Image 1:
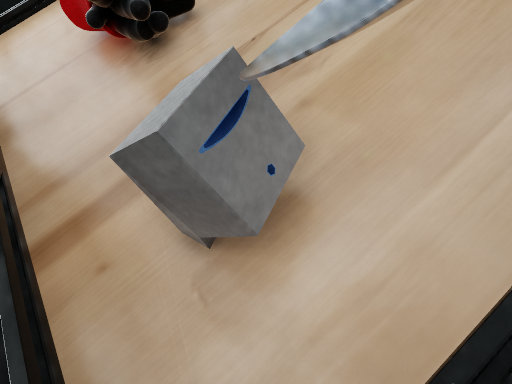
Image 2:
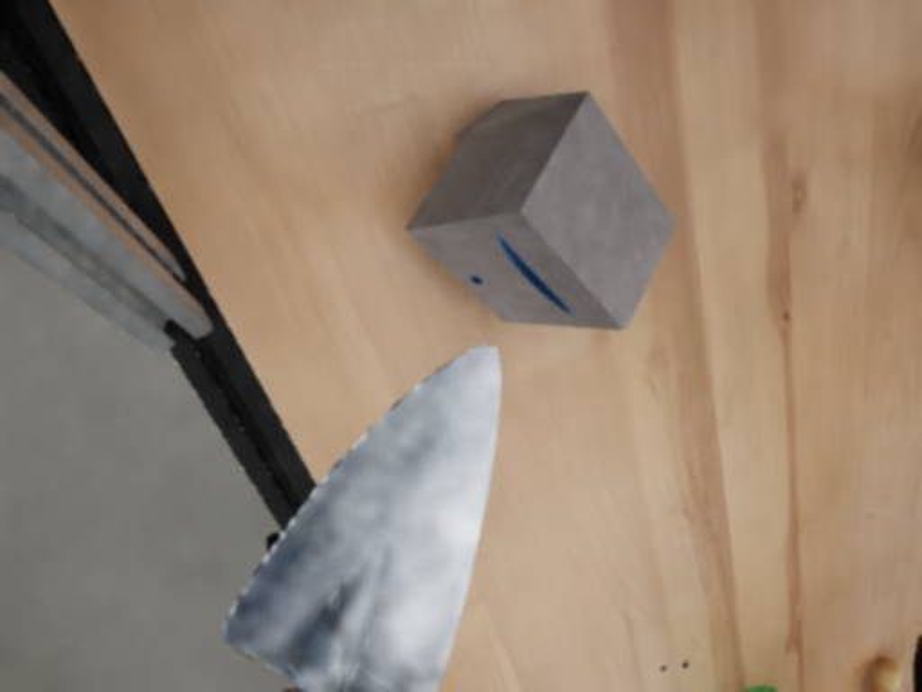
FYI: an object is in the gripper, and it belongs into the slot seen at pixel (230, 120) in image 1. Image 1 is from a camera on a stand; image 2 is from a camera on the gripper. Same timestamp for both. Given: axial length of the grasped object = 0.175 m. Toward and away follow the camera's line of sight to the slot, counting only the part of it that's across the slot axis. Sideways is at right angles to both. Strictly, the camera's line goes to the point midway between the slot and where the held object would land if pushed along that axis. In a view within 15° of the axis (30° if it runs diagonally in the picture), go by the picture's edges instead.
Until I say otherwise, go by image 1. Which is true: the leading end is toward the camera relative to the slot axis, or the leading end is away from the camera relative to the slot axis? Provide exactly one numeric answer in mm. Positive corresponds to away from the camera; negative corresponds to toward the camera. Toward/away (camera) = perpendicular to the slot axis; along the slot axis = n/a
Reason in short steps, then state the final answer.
Image 1: leading end at [241, 73], slot at [230, 120]
Image 2: leading end at [494, 346], slot at [533, 278]
Let g be the gap along the axis, d the offset away from image 1's camera, and s the offset downward in image 1
s ≈ -10.5 mm
In image 1 it looks 7.1 mm out along the axis: 0.68 g + 0.73 d + 0.05 s = 7.1
In image 2 it looks 17.4 mm out along the axis: 0.9 g + 0.36 d + 0.24 s = 17.4
Solving: g = 28.6 mm, d = -16.2 mm
Answer: -16.2

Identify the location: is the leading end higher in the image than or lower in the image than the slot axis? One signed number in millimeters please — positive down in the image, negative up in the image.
-10.5

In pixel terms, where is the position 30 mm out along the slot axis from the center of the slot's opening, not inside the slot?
[295, 92]

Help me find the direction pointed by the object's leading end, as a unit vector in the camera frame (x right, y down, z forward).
[-0.65, 0.12, 0.75]

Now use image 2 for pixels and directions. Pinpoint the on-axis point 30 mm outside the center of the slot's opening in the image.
[482, 371]

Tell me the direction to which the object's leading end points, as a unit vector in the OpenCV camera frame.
[0.47, -0.83, 0.31]

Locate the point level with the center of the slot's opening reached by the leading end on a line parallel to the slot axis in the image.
[549, 246]

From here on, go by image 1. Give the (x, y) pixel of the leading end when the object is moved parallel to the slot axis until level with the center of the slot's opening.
[182, 107]

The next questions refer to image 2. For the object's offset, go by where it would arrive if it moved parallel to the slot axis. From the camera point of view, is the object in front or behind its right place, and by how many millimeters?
In front, 19.4 mm

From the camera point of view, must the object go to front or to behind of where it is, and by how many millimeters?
To behind, 19.4 mm

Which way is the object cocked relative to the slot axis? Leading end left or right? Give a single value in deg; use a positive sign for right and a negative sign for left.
0
